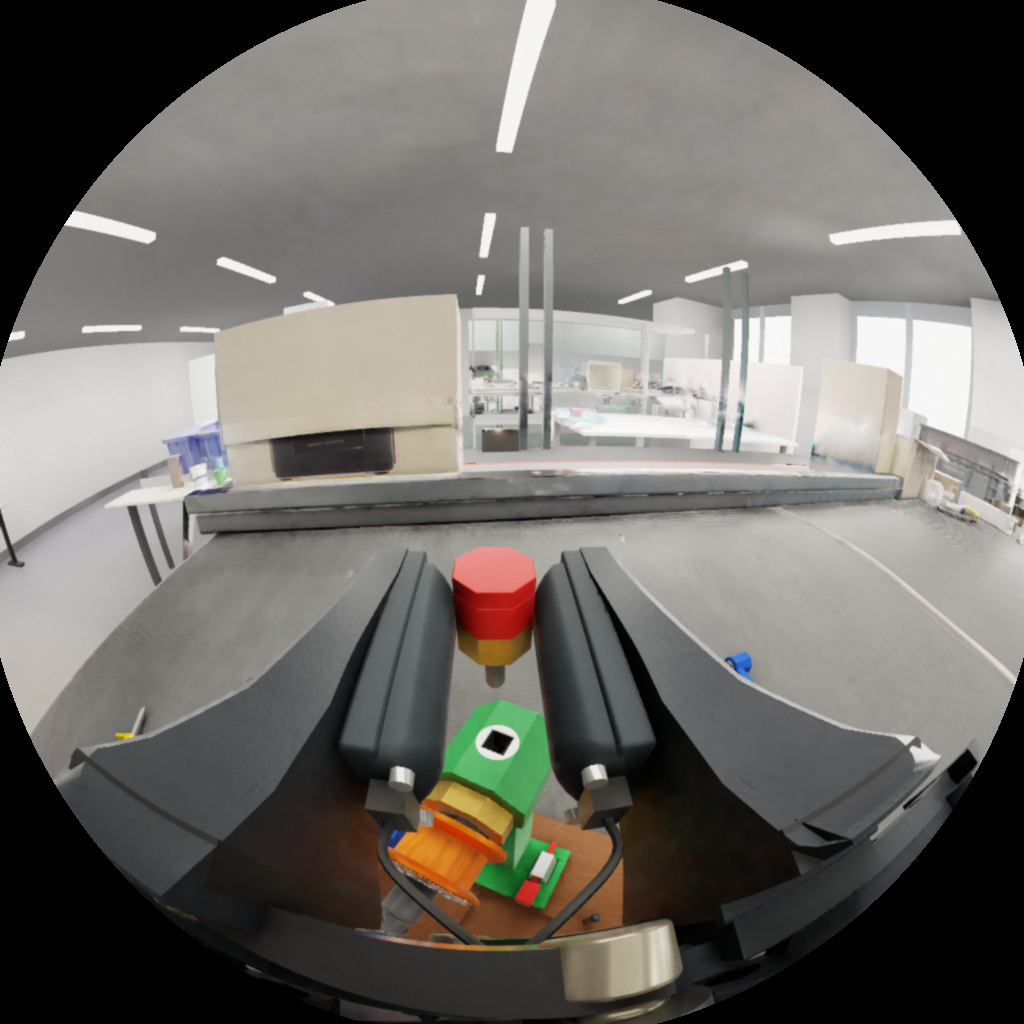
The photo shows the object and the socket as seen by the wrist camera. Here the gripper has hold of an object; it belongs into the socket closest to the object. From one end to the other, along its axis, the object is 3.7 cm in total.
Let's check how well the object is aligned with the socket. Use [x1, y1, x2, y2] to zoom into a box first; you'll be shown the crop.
[370, 580, 570, 780]
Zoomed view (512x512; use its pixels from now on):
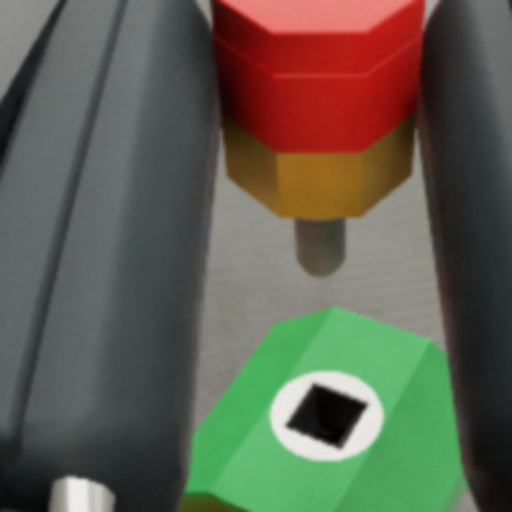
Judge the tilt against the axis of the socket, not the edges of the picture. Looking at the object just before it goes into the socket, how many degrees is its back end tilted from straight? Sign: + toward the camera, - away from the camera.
+4°
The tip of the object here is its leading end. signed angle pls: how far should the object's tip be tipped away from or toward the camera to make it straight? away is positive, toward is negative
-4°
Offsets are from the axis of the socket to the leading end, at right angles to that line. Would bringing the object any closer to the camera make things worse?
No
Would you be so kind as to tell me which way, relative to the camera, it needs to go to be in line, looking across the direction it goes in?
Toward the camera
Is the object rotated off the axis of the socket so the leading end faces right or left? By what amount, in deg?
left, 1°
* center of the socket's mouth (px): [326, 414]
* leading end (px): [320, 265]
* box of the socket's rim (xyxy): [287, 384, 365, 446]
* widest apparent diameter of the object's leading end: 46 px
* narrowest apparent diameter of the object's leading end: 35 px
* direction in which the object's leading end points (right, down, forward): [-0.02, 0.90, 0.43]
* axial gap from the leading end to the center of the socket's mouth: 24.6 mm
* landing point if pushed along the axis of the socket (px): [326, 395]
